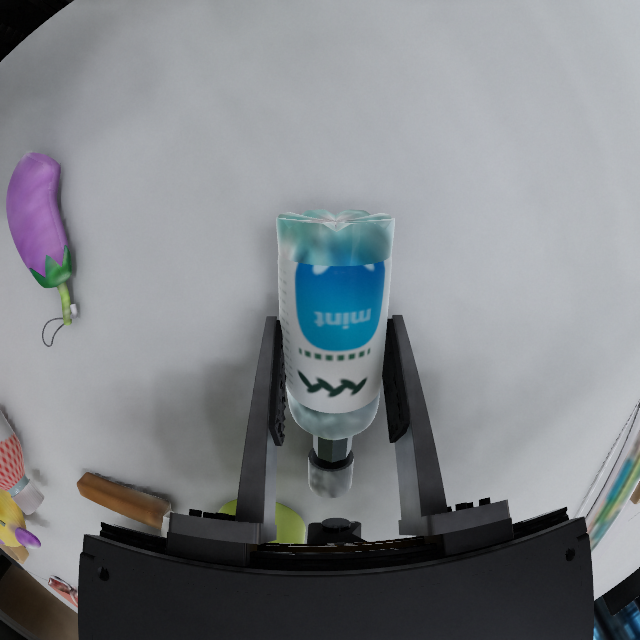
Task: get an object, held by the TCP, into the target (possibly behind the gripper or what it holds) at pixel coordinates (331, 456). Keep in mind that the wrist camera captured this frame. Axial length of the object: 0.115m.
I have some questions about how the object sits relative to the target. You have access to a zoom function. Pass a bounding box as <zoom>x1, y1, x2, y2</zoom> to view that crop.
<zoom>250, 310, 460, 520</zoom>
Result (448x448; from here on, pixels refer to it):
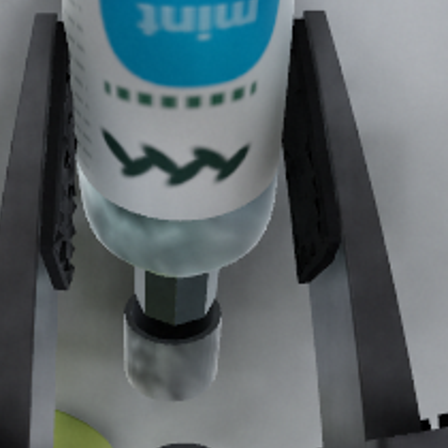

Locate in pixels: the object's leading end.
[175, 294]

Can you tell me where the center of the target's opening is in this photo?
[172, 311]

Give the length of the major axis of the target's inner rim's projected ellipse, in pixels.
83 px

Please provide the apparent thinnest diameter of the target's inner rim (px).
54 px

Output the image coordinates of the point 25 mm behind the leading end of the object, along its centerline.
[177, 221]

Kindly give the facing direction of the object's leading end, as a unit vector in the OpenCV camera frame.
[0.01, 0.90, 0.44]

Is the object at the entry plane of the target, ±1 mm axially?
no

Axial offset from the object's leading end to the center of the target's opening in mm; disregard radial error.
7.4 mm

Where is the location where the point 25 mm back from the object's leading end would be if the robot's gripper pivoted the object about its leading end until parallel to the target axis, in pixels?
[178, 211]

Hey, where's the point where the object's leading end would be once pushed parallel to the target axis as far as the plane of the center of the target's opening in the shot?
[174, 316]

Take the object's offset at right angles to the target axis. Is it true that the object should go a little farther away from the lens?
Yes

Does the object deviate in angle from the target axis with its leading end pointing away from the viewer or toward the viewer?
away

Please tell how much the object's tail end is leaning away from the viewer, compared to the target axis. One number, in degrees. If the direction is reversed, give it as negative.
-9

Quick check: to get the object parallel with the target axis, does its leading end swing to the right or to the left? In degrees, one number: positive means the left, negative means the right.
0
